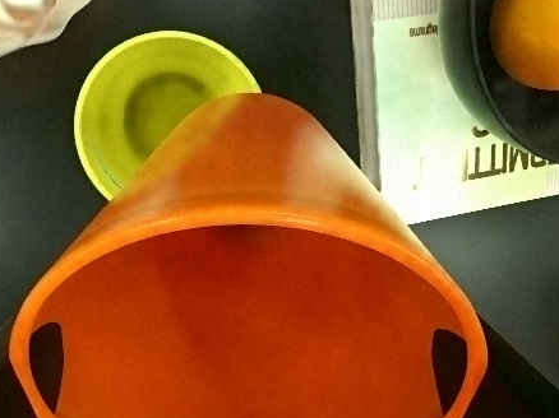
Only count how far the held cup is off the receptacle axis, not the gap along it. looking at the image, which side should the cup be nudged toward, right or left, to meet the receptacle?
left
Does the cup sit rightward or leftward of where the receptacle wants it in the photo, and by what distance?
Rightward, 23.6 mm
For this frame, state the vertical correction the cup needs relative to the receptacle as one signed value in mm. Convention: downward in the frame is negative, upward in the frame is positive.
+10.1 mm
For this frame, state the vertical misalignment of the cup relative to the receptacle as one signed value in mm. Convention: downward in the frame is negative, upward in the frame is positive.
-10.1 mm
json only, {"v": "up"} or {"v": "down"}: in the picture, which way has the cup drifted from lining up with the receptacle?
{"v": "down"}
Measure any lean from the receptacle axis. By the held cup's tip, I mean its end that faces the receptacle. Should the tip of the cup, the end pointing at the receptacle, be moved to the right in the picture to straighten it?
No
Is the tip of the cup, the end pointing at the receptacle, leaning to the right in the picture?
Yes
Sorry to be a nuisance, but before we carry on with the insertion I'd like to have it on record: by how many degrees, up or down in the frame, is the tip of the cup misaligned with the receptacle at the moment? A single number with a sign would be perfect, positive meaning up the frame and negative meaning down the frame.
+18°
